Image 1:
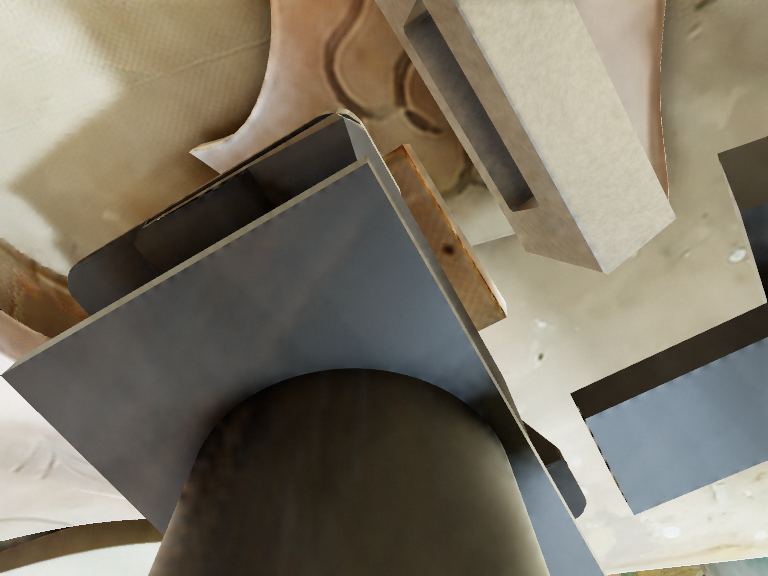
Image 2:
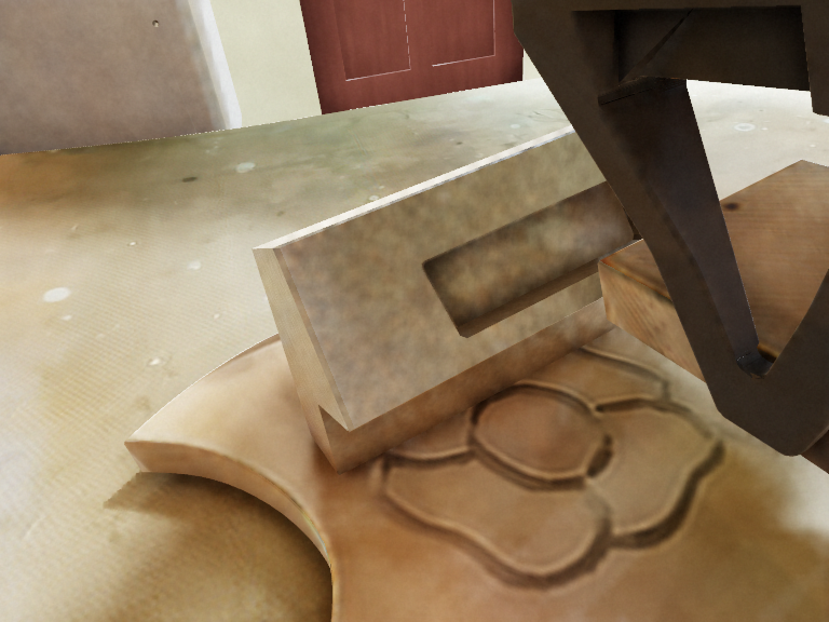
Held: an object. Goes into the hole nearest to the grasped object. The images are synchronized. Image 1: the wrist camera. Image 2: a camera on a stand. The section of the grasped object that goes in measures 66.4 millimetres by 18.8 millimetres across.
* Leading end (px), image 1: [460, 231]
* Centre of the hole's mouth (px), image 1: [471, 118]
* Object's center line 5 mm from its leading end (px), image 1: [446, 238]
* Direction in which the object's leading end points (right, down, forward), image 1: [0.84, -0.46, -0.29]
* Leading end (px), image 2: [705, 236]
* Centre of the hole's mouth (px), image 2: [554, 248]
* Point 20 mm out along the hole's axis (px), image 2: [614, 248]
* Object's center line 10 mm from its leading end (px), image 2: [745, 253]
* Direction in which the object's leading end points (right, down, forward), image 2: [-0.49, -0.47, 0.74]
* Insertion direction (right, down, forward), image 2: [-0.41, -0.09, 0.91]
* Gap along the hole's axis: 18 mm
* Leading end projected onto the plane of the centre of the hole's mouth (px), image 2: [644, 238]
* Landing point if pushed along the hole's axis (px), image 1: [505, 195]
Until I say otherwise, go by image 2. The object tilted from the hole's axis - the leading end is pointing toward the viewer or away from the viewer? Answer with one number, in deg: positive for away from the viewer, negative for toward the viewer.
-7
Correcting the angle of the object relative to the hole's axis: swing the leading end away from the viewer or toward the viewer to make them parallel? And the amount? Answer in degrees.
7° away
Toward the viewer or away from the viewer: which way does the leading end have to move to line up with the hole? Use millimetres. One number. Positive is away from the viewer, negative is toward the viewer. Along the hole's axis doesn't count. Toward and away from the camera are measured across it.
-29
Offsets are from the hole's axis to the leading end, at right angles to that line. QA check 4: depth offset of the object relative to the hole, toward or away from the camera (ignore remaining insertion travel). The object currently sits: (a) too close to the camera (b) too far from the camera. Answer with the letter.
b
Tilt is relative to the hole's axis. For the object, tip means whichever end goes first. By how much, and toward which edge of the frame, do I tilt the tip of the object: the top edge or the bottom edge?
23° toward the bottom edge
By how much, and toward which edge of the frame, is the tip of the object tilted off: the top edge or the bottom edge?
23° toward the top edge
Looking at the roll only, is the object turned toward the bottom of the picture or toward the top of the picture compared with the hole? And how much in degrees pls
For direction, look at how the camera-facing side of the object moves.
1° down
